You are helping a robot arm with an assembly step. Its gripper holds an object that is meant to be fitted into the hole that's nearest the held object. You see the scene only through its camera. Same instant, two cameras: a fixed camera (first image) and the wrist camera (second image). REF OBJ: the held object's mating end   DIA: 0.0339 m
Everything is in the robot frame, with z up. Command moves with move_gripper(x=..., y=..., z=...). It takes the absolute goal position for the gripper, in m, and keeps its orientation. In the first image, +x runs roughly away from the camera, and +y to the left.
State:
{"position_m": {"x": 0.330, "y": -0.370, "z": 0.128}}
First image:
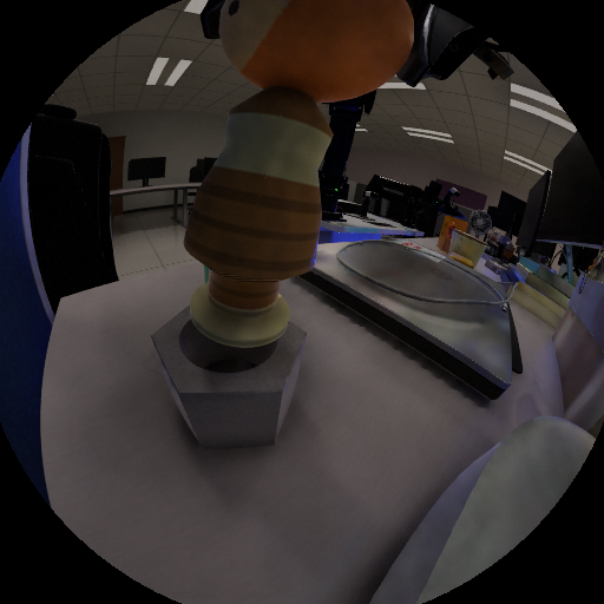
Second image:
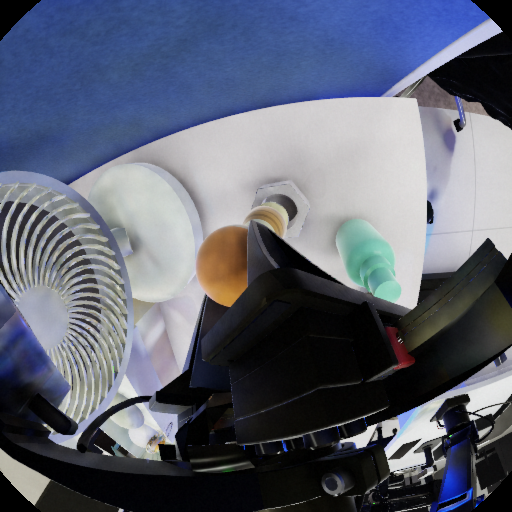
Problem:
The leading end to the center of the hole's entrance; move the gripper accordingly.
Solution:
move_gripper(x=0.333, y=-0.366, z=0.116)
